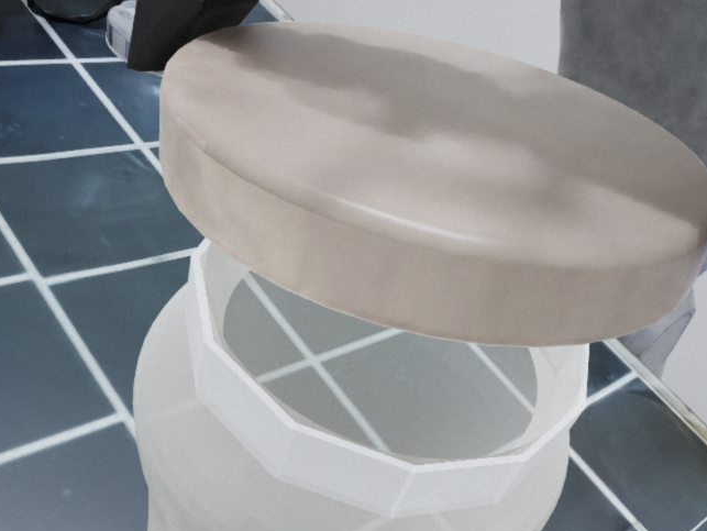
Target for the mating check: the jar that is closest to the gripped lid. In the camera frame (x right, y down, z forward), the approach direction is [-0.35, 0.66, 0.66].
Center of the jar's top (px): (409,300)
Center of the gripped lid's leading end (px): (443,194)
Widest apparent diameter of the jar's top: 415 px
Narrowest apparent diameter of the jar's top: 268 px
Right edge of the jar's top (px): (592,373)
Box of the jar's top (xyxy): [191, 175, 588, 472]
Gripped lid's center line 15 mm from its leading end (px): (459,124)
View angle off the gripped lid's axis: 66°
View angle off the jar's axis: 50°
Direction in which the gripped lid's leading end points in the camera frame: [-0.24, 0.79, 0.57]
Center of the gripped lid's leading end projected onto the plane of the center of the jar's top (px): (428,232)
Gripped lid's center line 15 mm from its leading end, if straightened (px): (467,132)

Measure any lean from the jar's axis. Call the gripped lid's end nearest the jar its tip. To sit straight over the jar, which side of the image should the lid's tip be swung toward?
Left

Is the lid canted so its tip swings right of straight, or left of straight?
Right

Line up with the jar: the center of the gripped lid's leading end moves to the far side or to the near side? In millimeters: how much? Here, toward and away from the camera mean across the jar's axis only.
Near side, 23 mm

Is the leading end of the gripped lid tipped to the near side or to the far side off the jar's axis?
Near side

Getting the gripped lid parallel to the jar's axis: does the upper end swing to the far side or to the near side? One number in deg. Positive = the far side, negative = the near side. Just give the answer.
-8
